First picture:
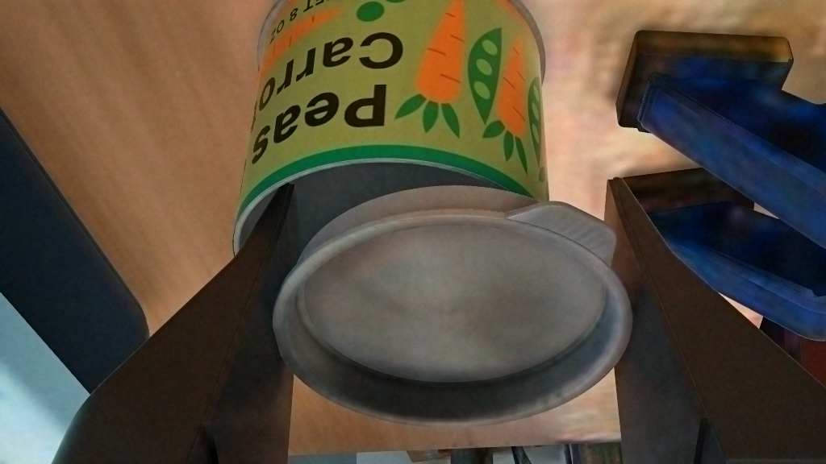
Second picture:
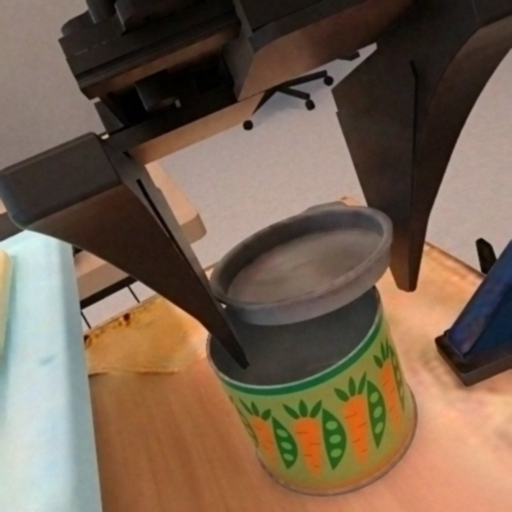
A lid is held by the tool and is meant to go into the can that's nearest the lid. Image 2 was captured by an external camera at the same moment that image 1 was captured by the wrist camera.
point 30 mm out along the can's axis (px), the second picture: (261, 249)
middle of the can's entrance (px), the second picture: (290, 318)
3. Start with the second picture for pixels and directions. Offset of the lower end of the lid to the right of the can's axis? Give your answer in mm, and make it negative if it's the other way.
11.0
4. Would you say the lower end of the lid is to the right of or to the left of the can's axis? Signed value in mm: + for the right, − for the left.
11.0
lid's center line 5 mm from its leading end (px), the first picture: (451, 315)
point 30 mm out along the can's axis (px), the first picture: (386, 397)
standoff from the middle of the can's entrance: 11.0 mm
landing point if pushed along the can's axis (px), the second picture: (315, 298)
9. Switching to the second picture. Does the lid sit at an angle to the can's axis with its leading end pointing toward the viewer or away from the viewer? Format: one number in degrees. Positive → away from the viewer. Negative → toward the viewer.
-6.1
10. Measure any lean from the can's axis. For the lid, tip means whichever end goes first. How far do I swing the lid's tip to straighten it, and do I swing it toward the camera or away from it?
6.1°, away from the camera
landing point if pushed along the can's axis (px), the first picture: (450, 246)
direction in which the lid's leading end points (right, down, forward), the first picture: [0.01, -0.75, 0.66]
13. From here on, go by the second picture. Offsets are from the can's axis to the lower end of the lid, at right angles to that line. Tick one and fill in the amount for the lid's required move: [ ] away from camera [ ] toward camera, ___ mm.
Toward camera, 6.1 mm
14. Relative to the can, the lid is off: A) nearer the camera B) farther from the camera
B
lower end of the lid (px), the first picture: (450, 294)
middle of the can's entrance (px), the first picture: (392, 260)
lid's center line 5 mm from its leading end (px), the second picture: (301, 261)
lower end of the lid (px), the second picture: (306, 273)
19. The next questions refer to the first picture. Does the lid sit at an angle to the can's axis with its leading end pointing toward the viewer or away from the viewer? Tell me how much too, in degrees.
away, 6.0°
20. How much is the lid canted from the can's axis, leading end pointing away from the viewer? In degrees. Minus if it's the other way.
6.0
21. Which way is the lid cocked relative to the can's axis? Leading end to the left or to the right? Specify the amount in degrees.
left, 0.9°
